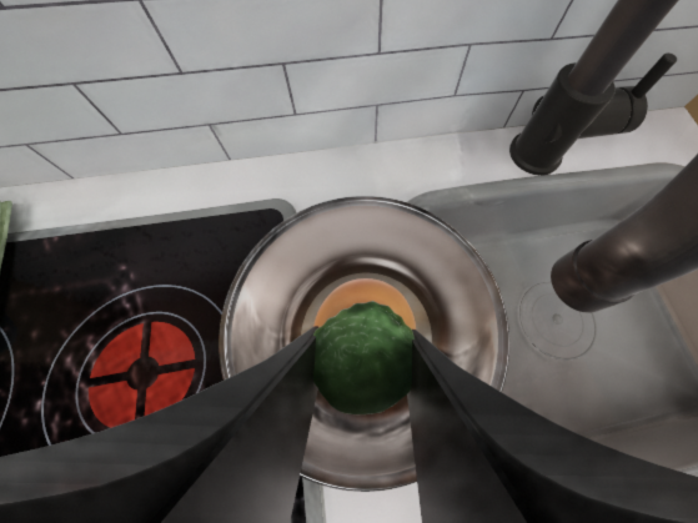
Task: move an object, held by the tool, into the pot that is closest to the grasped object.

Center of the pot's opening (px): [366, 316]
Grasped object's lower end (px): [365, 324]
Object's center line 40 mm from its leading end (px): [360, 359]
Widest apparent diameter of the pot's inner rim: 279 px
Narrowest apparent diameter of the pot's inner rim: 274 px
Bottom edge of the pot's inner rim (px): [363, 482]
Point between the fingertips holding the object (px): [361, 337]
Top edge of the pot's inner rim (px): [368, 198]
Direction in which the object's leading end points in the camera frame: [0.00, 0.04, 1.00]
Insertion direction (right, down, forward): [-0.05, 0.43, 0.90]
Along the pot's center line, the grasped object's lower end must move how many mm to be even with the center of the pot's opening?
Unclear from nearly end-on: about 3 to 19 mm. A look from the side would help.
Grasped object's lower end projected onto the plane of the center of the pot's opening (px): [365, 327]
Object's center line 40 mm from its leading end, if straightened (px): [368, 299]
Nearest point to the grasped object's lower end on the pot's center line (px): [366, 312]
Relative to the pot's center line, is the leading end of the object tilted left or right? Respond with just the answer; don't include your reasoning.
Right
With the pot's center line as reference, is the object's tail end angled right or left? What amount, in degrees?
Left, 2 deg
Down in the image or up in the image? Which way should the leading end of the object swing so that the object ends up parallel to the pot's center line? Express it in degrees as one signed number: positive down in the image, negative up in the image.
24
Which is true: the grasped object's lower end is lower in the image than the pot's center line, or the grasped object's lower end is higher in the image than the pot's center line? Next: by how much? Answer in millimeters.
Lower, 4.5 mm
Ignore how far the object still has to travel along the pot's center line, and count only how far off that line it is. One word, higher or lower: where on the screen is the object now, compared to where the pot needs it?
lower
